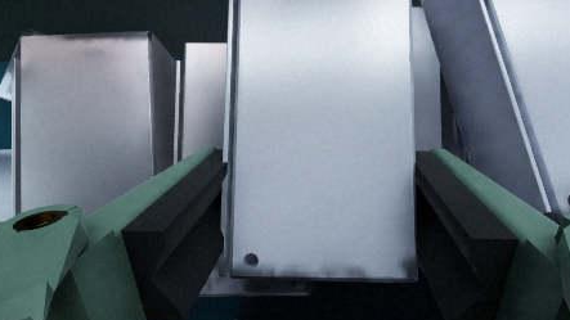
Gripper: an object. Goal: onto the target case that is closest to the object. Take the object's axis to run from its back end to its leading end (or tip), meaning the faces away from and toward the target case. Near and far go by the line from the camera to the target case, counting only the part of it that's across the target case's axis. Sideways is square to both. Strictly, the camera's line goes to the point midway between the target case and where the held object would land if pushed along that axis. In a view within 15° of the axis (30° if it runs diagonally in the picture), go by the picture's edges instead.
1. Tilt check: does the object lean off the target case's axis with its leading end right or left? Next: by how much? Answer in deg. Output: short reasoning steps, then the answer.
Leading end at (321, 133)
30 mm back along its center line: (318, 105)
If it were straight, that would be at (327, 107)
The difference has a component of 8.6 px left
At about 3.51 px/mm, that's 8.6 / 3.51 = 2.5 mm
Its back end leans asin(2.5 / 30) = 5° that way, so its leading end points right
=> right, 5°
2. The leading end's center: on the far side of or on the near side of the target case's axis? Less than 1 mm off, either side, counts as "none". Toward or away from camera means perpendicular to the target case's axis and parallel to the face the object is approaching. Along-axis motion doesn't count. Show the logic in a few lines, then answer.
Leading end at (321, 133), target case at (380, 124)
Gap along the axis ≈ 4.2 mm
Pushed straight on, it lands at (320, 135)
Its miss has a component of 40.9 px to the near side
Scale that way ≈ 2.48 px/mm
Offset = 40.9 / 2.48 = 16.5 mm
=> near side
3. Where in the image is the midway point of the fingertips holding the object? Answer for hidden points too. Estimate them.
(321, 177)
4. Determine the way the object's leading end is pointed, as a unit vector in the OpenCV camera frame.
[0.06, 0.09, 0.99]
